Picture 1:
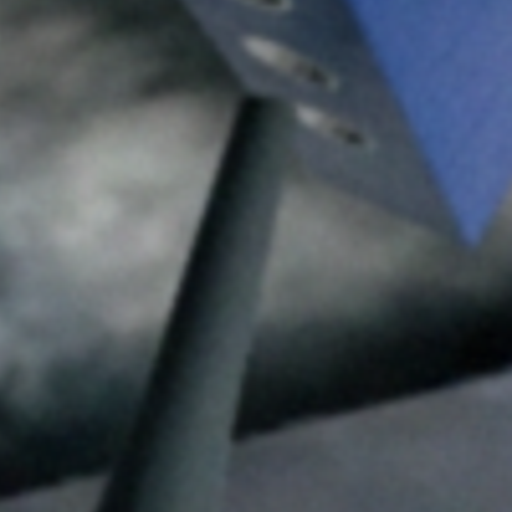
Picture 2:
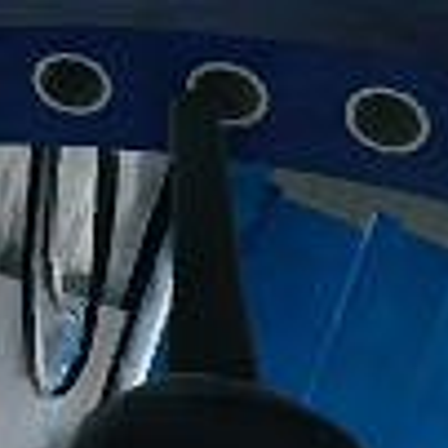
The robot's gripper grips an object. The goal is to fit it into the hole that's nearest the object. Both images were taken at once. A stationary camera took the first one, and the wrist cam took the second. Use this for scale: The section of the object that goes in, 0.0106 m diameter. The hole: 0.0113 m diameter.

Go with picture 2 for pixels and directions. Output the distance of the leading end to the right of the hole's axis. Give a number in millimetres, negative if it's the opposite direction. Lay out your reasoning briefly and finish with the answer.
Leading end at (194, 102), hole at (226, 94)
Gap along the axis ≈ 5.6 mm
Pushed straight in, it lands at (200, 88)
Its miss has a component of 26.4 px left
Scale that way ≈ 6.24 px/mm
Offset = 26.4 / 6.24 = 4.2 mm
So: -4.2

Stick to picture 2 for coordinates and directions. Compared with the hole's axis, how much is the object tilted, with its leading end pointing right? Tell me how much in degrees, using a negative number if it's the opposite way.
-18

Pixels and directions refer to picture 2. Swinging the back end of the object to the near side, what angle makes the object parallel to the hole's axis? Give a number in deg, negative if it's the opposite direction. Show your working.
Leading end at (194, 102)
50 mm back along its center line: (210, 335)
If it were straight, that would be at (125, 258)
The difference has a component of 56.4 px to the far side
At about 4.85 px/mm, that's 56.4 / 4.85 = 11.6 mm
Its back end leans asin(11.6 / 50) = 13° that way, so its leading end points to the near side
So: 13

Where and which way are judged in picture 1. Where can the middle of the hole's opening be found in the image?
(288, 62)

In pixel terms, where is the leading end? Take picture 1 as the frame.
(268, 110)

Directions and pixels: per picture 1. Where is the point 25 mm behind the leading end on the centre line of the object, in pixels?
(221, 283)

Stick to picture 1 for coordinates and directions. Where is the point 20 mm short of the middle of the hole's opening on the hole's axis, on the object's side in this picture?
(207, 199)

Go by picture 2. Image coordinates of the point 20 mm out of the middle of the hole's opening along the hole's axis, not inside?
(205, 146)

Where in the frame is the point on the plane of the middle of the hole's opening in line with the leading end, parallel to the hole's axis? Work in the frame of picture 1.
(291, 72)

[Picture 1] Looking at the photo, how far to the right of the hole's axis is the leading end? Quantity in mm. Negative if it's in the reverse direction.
0.9
